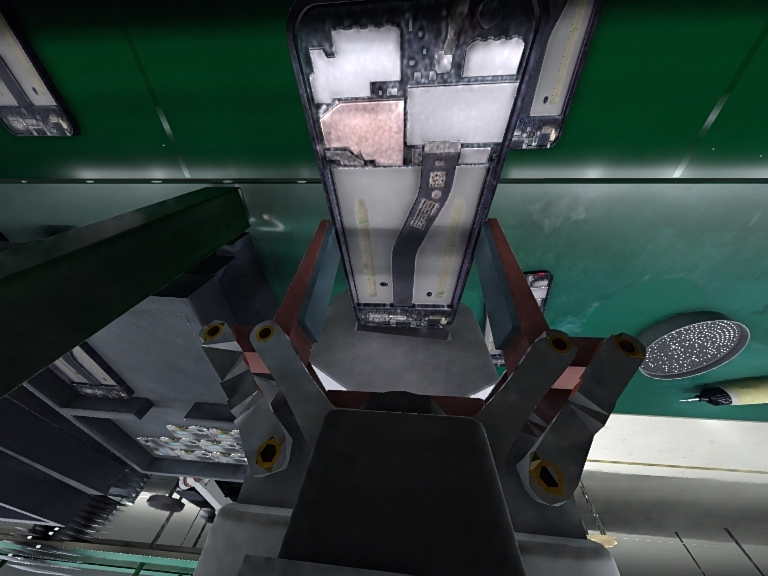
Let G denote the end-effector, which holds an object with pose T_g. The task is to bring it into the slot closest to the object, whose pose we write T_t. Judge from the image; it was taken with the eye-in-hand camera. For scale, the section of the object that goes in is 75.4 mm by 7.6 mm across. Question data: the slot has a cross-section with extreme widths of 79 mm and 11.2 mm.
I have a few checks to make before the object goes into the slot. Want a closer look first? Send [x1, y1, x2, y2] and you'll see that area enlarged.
[220, 0, 690, 470]
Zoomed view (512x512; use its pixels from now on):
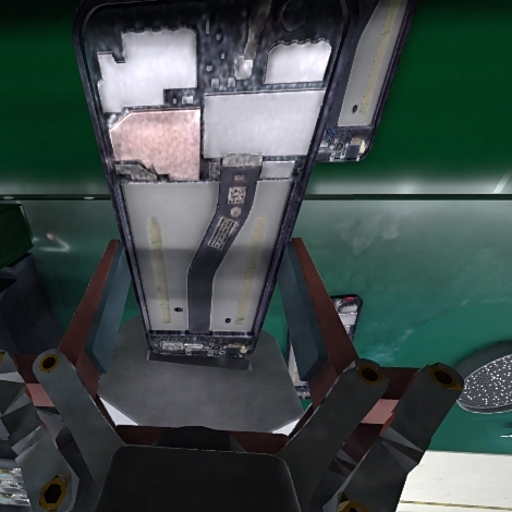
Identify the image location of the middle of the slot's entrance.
x=199, y=360
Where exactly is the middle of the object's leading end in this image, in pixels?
x=200, y=352
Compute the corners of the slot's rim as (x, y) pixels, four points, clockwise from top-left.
x=148, y=349, x=250, y=360, x=252, y=371, x=146, y=360
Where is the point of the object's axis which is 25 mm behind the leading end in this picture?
x=200, y=332
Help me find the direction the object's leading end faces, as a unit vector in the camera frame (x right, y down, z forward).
[0.05, 0.65, 0.76]
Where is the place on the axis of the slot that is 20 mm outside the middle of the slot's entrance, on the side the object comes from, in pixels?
x=203, y=340
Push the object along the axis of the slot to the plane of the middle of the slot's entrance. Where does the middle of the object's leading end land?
x=199, y=360
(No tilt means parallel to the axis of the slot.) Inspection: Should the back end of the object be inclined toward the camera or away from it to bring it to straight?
The back end should be inclined 16° away from the camera.
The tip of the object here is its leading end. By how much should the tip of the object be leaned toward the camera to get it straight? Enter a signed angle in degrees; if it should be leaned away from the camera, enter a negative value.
16°
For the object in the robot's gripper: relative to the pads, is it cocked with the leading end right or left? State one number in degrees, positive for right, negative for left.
-1
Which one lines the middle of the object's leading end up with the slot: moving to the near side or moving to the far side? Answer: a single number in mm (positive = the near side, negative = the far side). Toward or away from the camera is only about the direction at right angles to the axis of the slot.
0.2
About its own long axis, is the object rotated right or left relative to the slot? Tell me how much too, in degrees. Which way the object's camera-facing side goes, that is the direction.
1° right
